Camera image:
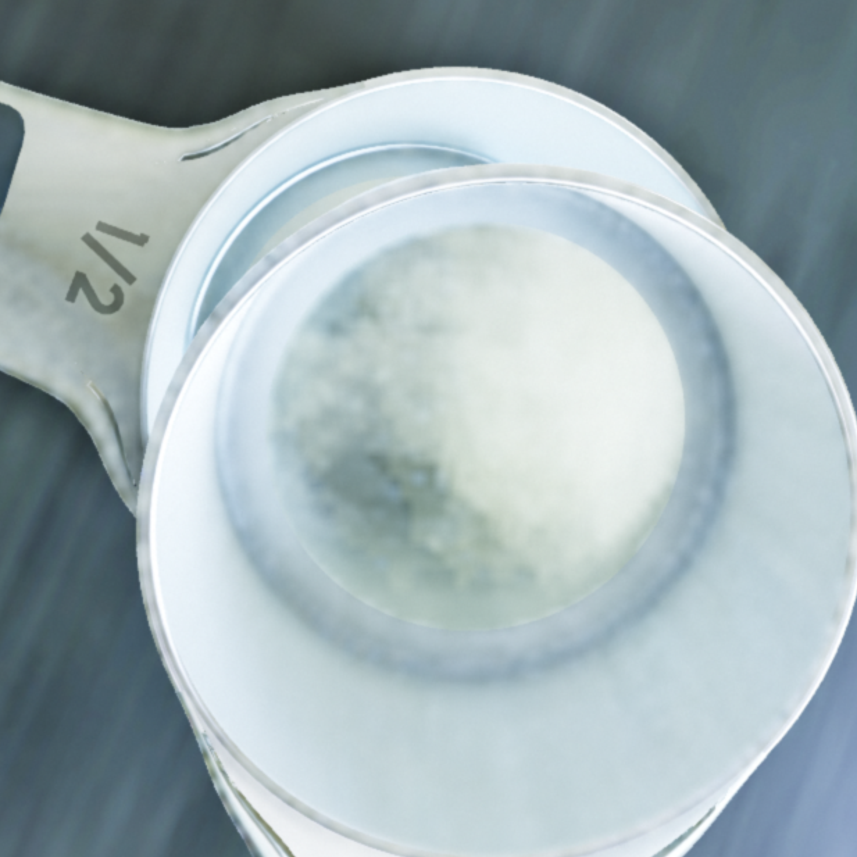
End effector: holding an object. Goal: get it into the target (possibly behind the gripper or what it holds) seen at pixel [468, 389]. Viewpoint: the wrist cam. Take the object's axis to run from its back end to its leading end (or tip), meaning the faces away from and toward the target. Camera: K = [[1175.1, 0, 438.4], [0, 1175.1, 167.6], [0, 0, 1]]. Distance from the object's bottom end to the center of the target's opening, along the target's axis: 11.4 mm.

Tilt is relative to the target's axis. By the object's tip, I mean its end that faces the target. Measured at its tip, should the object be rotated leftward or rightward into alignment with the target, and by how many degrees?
Leftward, 8°

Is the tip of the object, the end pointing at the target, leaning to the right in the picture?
Yes

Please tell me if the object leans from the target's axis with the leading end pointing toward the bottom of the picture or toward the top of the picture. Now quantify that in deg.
Up, 11 degrees

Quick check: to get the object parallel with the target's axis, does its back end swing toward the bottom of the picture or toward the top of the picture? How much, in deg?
Up, 11 degrees

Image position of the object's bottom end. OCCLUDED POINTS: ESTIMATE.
[477, 427]

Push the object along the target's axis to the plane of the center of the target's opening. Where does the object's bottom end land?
[452, 414]

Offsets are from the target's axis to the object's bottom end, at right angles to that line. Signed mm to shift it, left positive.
-1.9 mm

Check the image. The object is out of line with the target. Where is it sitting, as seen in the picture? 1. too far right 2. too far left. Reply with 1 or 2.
2

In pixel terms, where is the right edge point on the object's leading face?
[734, 431]

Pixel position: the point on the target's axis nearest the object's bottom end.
[494, 399]

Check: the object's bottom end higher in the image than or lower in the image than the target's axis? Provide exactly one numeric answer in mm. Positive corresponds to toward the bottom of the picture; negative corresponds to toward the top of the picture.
2.7

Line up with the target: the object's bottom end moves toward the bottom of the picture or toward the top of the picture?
Up

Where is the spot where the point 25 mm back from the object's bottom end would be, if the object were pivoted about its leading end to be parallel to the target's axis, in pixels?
[551, 465]

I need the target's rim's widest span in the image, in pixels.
635 px

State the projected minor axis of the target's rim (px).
604 px

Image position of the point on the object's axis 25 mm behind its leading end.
[509, 527]
